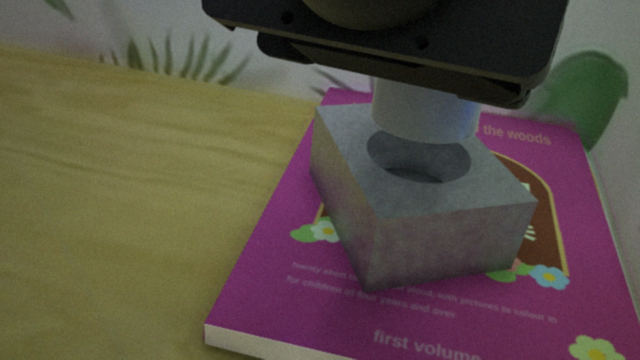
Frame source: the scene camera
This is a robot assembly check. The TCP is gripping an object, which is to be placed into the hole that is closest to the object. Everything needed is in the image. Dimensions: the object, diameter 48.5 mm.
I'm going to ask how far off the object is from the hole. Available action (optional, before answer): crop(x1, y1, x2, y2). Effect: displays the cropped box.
crop(330, 40, 540, 250)
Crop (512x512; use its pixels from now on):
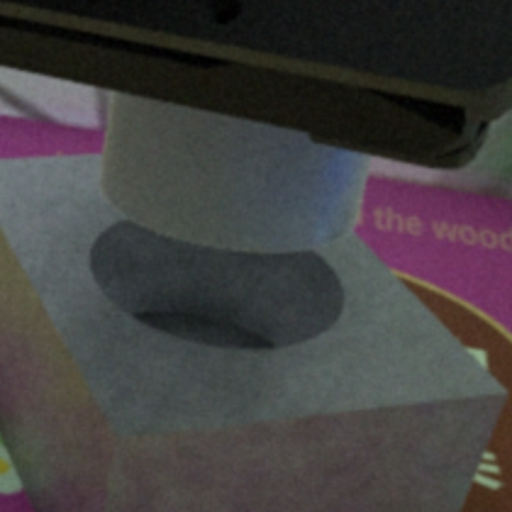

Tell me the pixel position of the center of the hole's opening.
(216, 274)

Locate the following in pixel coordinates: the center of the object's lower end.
(225, 202)

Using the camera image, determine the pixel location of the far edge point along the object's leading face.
(235, 162)

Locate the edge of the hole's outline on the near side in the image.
(200, 343)

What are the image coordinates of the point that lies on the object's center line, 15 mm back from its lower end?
(239, 126)

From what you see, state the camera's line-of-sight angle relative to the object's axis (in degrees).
70°

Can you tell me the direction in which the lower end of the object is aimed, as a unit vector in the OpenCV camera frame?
[-0.08, 0.88, 0.47]

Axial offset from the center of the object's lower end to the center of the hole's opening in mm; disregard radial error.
13.9 mm

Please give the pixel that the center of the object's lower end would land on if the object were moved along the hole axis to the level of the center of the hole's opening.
(211, 265)

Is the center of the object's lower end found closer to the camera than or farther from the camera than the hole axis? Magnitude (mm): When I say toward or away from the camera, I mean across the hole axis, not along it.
Farther, 3.0 mm

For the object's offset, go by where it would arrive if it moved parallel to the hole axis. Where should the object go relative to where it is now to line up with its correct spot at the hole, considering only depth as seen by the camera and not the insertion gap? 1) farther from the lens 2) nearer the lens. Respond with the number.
2

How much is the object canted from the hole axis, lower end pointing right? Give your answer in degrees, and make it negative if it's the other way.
2

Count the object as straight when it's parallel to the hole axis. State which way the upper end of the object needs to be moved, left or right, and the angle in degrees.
Right, 2 degrees

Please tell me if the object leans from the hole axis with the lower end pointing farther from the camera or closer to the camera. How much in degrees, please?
Closer, 7°

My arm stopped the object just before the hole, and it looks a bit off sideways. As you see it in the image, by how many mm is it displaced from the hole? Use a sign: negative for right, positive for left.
+1.2 mm
